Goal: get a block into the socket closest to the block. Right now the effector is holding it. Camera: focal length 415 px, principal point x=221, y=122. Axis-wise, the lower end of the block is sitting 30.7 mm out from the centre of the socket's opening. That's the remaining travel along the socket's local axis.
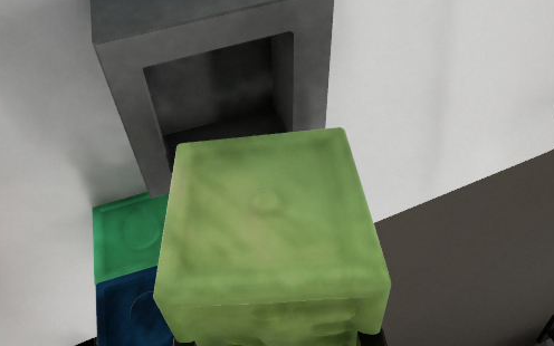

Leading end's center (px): x=264, y=186
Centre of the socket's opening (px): x=226, y=109
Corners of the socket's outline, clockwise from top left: x=138, y=68, x=293, y=30, x=293, y=140, x=170, y=174
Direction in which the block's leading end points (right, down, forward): [0.03, -0.66, 0.75]
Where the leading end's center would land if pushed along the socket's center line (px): x=240, y=132

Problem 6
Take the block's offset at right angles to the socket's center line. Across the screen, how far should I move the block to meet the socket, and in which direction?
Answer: 2 mm to the left

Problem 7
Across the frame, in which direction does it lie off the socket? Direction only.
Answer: right

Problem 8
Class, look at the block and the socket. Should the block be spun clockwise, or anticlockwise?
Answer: clockwise

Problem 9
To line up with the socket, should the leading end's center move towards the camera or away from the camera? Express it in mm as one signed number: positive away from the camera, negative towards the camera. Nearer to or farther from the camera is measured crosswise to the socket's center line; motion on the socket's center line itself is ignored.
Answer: -15

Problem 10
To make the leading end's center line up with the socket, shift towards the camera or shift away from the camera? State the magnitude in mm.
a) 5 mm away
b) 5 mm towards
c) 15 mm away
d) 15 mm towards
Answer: d

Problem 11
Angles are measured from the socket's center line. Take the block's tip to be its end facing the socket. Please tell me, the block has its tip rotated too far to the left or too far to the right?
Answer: Too far to the right.

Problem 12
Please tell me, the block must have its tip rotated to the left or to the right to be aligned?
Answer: To the left.
